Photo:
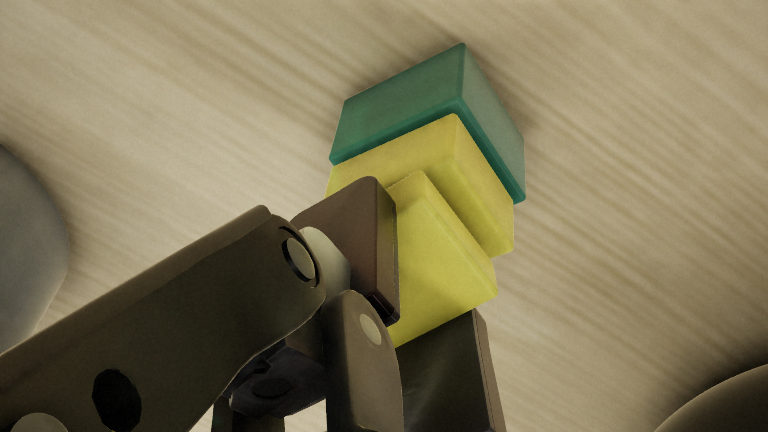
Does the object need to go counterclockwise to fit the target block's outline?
No

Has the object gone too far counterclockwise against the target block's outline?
Yes

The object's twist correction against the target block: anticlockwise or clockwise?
The twist correction is clockwise.

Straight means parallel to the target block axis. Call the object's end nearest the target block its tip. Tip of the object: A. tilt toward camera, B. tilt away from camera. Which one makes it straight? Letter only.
A

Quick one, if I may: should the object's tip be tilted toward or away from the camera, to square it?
Toward

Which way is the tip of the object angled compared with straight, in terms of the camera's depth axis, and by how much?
Away from the camera, 8°

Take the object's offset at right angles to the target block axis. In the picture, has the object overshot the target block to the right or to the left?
It has overshot to the left.

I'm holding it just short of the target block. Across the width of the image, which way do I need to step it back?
To the right.

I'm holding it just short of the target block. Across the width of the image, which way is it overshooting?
To the left.

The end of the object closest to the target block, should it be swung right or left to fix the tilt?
It should be swung right.
